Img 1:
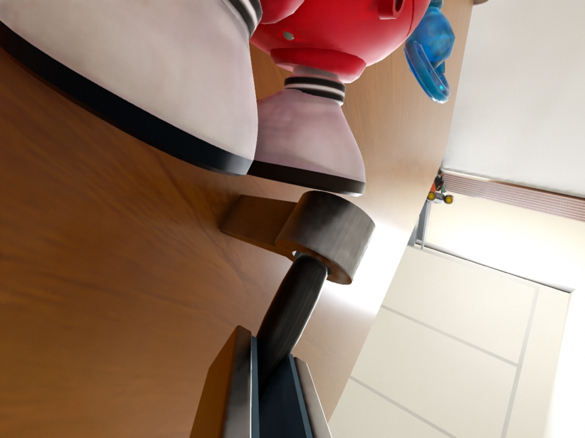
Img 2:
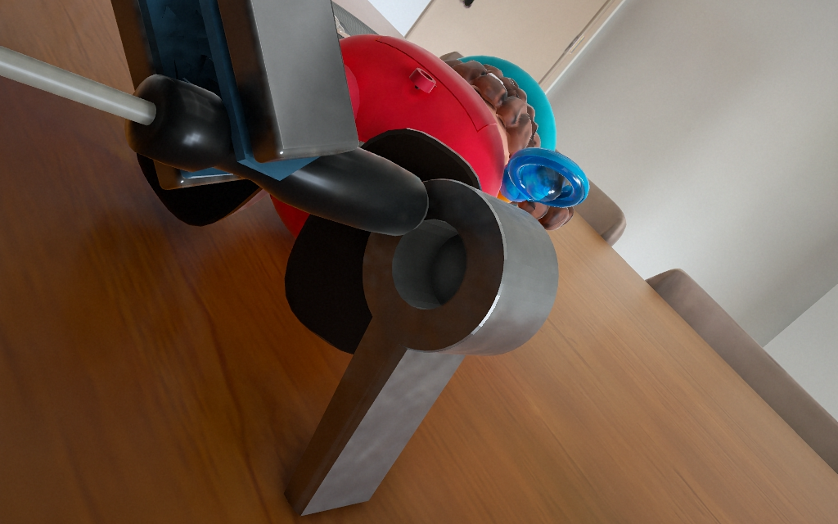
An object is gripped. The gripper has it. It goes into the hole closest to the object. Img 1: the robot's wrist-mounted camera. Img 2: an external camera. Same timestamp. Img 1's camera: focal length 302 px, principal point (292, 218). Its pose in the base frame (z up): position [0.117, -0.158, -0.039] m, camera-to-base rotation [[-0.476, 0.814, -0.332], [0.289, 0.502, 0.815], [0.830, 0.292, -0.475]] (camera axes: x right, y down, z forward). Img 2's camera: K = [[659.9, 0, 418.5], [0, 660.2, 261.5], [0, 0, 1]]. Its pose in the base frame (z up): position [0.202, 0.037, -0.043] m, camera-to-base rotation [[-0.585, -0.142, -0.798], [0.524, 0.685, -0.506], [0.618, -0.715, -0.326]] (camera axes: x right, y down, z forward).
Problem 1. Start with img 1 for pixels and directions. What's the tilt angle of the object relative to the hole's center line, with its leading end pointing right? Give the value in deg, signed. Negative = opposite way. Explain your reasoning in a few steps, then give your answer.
Leading end at (315, 259)
30 mm back along its center line: (280, 330)
If it were straight, that would be at (278, 329)
The difference has a component of 2.3 px right
At about 2.73 px/mm, that's 2.3 / 2.73 = 0.8 mm
Its back end leans asin(0.8 / 30) = 2° that way, so its leading end points left
Answer: -2
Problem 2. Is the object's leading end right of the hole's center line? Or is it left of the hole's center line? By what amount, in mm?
0.4 mm right
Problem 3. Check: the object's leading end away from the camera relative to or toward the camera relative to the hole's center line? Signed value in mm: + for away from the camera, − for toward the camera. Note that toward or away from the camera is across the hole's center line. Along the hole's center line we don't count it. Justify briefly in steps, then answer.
Img 1: leading end at (315, 259), hole at (312, 263)
Img 2: leading end at (409, 207), hole at (427, 264)
Let g be the gap along the axis, d the offset away from img 1's camera, and s the offset to the right in img 1
s ≈ 0.4 mm
In img 1 it looks -1.8 mm out along the axis: 0.97 g + 0.24 d = -1.8
In img 2 it looks -11.5 mm across the axis (down is positive): 0.82 d - 0.57 s = -11.5
Solving: g = 1.5 mm, d = -13.7 mm
Answer: -13.7
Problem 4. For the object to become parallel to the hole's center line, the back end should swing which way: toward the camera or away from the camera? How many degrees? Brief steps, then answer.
If it were straight, the object would be seen about 75° from end-on
It's seen about 76° from end-on
Its back end leans 76 - 75 = 1° away from the camera, so its leading end points toward the camera
Answer: 1° toward
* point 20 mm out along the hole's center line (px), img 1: (290, 303)
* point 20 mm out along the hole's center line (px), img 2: (369, 249)
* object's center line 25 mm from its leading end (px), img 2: (336, 181)
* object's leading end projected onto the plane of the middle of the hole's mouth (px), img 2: (413, 208)
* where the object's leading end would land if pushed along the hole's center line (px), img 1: (316, 256)
